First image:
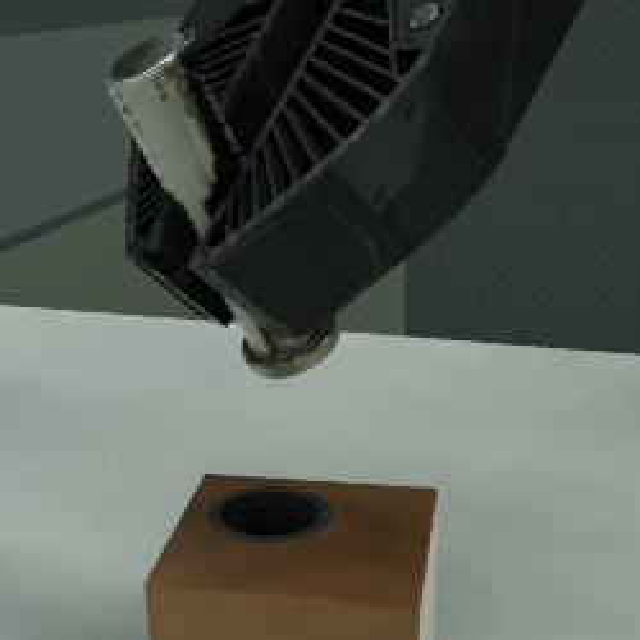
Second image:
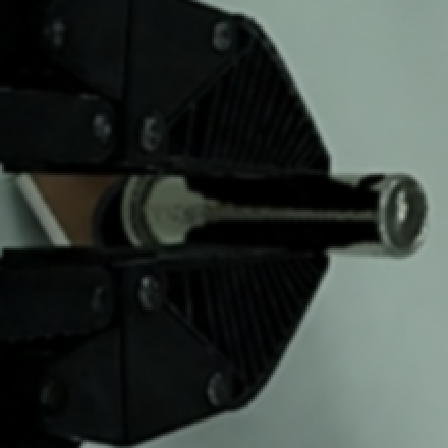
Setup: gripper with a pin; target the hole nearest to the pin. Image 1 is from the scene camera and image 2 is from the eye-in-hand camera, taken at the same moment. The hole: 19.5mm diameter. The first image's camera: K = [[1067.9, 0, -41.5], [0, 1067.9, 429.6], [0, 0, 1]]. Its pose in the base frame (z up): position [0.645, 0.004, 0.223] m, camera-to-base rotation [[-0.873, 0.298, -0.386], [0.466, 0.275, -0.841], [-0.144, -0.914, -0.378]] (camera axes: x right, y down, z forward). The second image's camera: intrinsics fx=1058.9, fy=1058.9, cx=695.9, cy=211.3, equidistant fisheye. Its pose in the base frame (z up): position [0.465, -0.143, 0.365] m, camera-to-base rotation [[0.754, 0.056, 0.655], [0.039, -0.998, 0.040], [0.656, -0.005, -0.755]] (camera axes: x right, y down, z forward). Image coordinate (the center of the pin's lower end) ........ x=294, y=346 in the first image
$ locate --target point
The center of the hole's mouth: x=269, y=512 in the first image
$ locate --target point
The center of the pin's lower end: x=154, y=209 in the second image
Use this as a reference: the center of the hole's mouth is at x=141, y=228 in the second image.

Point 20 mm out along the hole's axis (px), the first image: x=265, y=421
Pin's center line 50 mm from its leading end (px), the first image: x=179, y=128
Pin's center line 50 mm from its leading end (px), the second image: x=342, y=214
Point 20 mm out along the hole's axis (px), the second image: x=158, y=229
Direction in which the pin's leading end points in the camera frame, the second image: [-0.93, -0.02, 0.36]
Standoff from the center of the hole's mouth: 35.1 mm
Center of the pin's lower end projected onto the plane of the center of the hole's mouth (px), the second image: x=124, y=210
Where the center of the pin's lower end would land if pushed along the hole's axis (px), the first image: x=298, y=512
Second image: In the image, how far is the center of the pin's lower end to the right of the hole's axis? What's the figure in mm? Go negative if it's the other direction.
-4.0
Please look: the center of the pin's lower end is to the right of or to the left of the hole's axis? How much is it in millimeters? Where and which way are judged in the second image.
Left, 4.0 mm
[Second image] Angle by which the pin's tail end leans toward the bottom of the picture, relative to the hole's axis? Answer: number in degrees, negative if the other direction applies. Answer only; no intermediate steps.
1
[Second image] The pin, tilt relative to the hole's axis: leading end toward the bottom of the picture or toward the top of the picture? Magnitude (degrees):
Up, 1°
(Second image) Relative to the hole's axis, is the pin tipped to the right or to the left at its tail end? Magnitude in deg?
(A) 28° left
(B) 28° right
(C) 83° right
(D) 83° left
B
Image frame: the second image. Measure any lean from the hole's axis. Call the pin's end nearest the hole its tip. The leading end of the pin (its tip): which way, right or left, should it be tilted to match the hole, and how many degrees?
Right, 28°
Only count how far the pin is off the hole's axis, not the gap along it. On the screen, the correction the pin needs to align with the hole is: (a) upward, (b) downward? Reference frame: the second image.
(b) downward
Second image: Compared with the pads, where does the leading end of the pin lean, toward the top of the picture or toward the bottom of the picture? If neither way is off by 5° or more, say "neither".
neither
